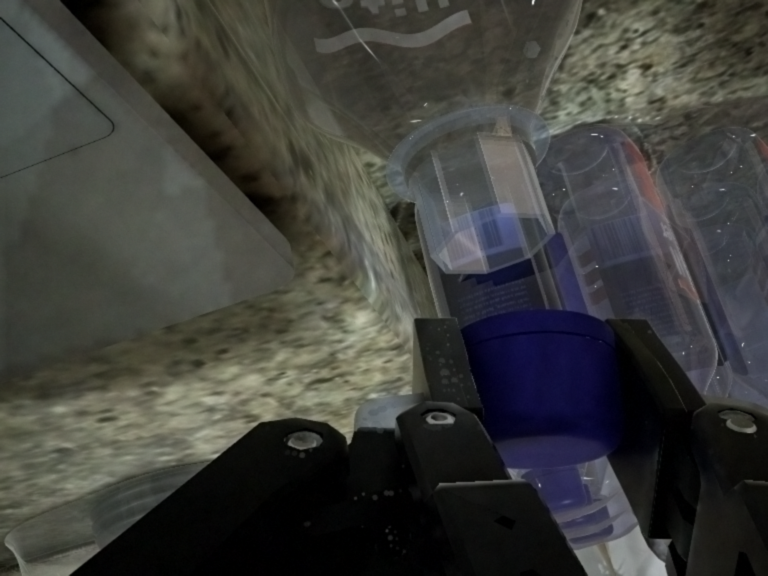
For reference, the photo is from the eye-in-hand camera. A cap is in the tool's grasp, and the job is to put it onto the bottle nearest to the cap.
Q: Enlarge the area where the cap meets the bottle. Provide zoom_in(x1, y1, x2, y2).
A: zoom_in(310, 130, 720, 540)
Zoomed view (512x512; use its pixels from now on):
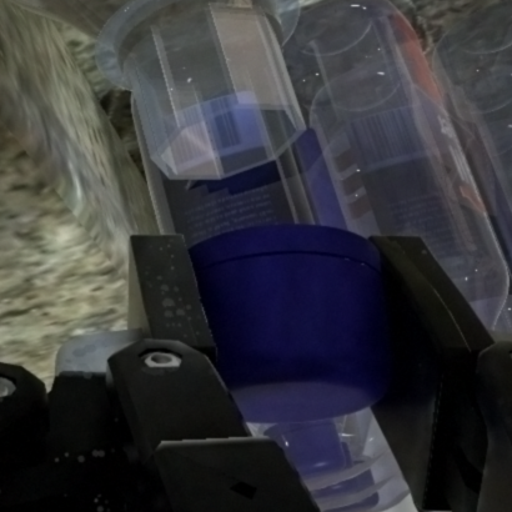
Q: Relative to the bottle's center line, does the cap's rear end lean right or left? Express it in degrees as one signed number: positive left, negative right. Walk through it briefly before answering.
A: Leading end at [276, 263]
20 mm back along its center line: [286, 399]
If it were straight, that would be at [315, 396]
The difference has a component of 28.7 px left
At about 7.37 px/mm, that's 28.7 / 7.37 = 3.9 mm
Its rear end leans asin(3.9 / 20) = 11° that way, so its leading end points right
Answer: 11
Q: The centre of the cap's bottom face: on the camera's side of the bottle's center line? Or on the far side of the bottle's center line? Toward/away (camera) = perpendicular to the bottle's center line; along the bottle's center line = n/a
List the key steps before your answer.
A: Leading end at [276, 263], bottle at [229, 143]
Gap along the axis ≈ 19.1 mm
Pushed straight on, it lands at [241, 148]
Its miss has a component of 8.5 px away from the camera
Scale that way ≈ 2.86 px/mm
Offset = 8.5 / 2.86 = 3.0 mm
Answer: far side
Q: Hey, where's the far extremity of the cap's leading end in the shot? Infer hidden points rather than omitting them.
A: [284, 297]
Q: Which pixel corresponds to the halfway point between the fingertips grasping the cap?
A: [266, 302]
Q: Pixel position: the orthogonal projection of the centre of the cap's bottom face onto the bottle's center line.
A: [263, 259]
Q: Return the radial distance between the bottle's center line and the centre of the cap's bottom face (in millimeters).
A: 3.4 mm
